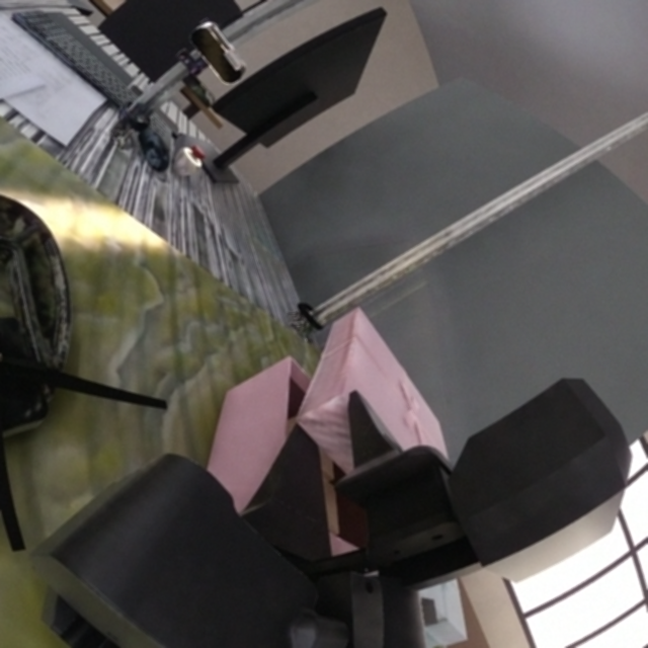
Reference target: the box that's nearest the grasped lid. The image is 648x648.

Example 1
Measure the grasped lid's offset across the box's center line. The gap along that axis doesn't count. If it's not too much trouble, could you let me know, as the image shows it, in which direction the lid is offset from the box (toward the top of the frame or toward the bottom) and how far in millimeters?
Toward the top of the frame, 11.8 mm
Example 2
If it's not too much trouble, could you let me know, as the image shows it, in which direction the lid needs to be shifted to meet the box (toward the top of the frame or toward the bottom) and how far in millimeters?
Toward the bottom of the frame, 11.8 mm
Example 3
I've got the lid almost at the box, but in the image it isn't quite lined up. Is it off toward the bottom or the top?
top
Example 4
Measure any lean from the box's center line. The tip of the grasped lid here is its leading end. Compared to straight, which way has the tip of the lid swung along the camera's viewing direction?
Away from the camera
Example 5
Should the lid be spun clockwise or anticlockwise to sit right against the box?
anticlockwise
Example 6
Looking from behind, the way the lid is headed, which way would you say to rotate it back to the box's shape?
Counterclockwise.
